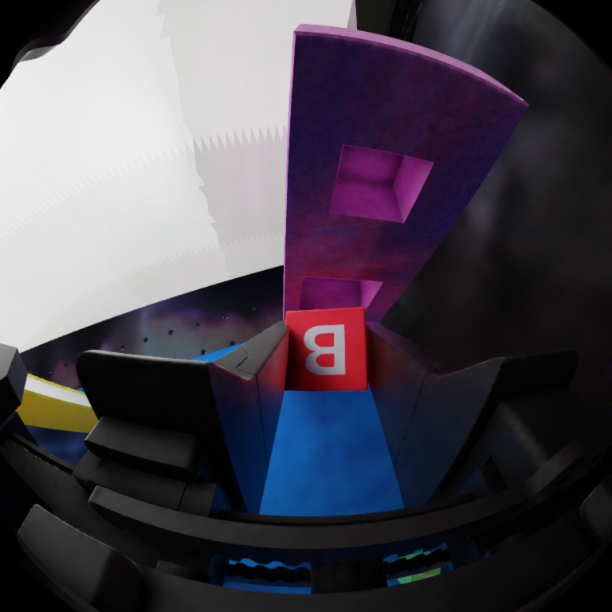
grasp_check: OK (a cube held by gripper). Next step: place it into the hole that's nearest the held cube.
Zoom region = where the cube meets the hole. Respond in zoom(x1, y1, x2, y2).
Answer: zoom(260, 260, 440, 440)
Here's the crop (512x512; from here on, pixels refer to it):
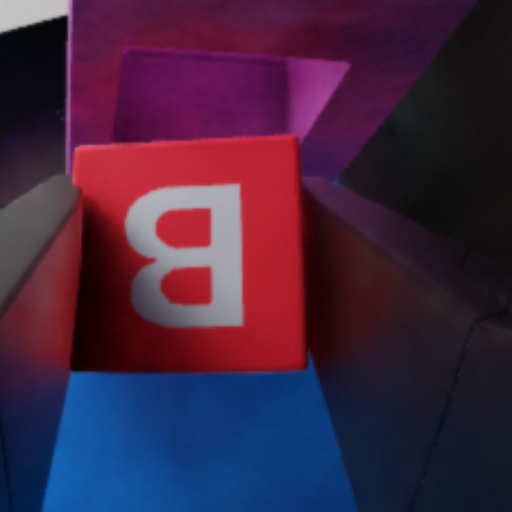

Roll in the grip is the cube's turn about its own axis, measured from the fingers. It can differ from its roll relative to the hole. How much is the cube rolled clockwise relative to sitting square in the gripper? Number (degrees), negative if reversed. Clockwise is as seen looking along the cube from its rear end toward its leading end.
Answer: -13

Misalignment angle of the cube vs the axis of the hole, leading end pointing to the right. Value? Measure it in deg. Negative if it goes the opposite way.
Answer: 0

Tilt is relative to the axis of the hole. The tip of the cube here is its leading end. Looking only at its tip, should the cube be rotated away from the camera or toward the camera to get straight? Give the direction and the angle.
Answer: Away from the camera, 7°

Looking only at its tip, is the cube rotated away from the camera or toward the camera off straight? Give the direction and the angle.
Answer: Toward the camera, 7°

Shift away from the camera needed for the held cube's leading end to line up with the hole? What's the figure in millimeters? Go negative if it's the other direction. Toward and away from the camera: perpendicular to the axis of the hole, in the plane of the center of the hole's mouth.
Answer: -1.5

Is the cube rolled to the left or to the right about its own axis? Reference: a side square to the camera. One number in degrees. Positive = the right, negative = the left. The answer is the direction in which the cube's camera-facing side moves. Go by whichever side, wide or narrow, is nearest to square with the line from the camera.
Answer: -7

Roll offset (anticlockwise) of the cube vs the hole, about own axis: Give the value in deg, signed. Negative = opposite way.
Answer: 16

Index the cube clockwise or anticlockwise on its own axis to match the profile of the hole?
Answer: clockwise

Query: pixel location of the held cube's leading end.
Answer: [197, 169]

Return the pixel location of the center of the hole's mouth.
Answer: [220, 107]

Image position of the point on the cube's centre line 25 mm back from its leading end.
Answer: [199, 339]

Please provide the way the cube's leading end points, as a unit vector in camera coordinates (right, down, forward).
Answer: [0.01, -0.95, 0.32]

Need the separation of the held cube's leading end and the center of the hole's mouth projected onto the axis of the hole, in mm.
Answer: 9.4 mm

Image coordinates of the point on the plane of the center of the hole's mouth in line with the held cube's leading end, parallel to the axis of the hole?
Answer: [197, 113]

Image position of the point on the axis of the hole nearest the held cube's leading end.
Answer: [221, 164]
